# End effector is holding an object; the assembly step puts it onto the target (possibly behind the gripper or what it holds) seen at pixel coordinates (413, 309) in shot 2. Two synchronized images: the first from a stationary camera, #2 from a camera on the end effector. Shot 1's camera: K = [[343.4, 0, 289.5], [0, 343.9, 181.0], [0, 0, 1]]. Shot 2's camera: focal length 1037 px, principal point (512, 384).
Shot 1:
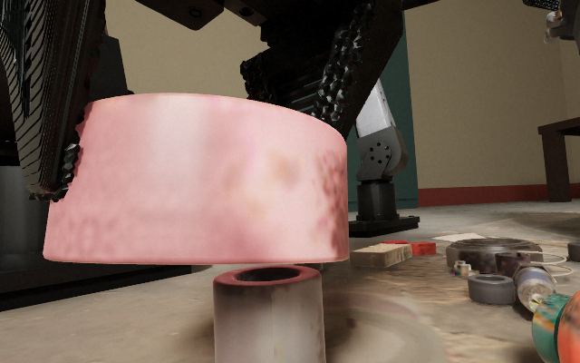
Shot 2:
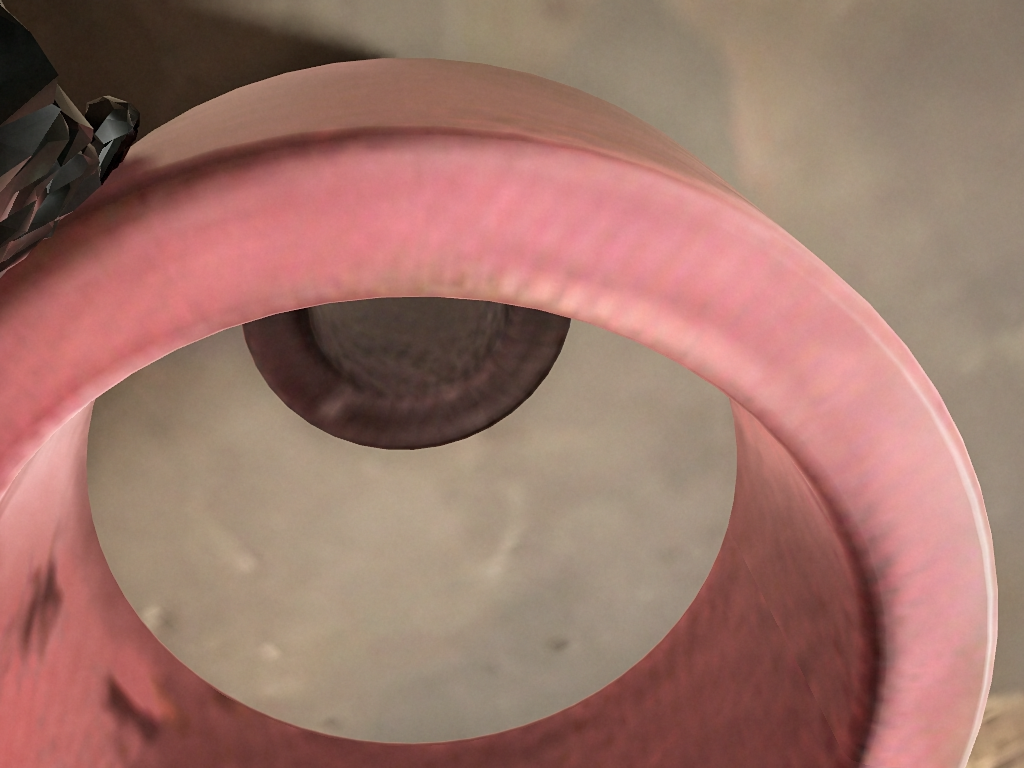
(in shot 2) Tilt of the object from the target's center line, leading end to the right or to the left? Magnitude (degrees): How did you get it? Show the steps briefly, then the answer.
Leading end at (420, 489)
20 mm back along its center line: (420, 638)
If it were straight, that would be at (452, 653)
The difference has a component of 27.7 px to the left
At about 15.05 px/mm, that's 27.7 / 15.05 = 1.8 mm
Its rear end leans asin(1.8 / 20) = 5° that way, so its leading end points to the right
=> 5 degrees right
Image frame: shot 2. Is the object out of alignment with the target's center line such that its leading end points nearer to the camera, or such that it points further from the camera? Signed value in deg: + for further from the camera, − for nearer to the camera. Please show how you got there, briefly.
If it were straight, the object would be seen about 34° from end-on
It's seen about 30° from end-on
Its rear end leans 34 - 30 = 4° nearer to the camera, so its leading end points further from the camera
=> 4
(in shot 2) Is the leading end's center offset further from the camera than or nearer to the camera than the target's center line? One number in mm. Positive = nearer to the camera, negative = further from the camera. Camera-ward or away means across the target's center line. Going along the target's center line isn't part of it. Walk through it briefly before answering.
Shot 2: leading end at (420, 489), target at (413, 309)
Shot 1: leading end at (210, 258), target at (267, 273)
Let g be the gap along the axis, d the offset away from shot 2's camera, and s the offset to the right in shot 2
s ≈ -2.6 mm
In shot 2 it looks 14.8 mm out along the axis: 0.41 g + 0.91 d + 0.03 s = 14.8
In shot 1 it looks 4.7 mm out along the axis: 0.98 g - 0.04 d - 0.18 s = 4.7
Solving: g = 4.9 mm, d = 14.1 mm
=> -14.1
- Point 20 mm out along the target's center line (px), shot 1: (264, 196)
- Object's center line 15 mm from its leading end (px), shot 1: (213, 199)
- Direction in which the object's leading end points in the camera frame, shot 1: [-0.01, 0.98, -0.19]
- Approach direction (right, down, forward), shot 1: [0.05, 1.00, -0.08]
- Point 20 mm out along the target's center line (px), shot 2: (444, 432)
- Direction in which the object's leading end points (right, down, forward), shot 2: [-0.08, -0.40, 0.91]
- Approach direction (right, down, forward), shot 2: [-0.18, -0.46, 0.87]
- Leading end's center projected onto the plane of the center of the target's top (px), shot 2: (414, 459)
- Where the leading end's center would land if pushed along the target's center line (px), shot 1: (210, 277)
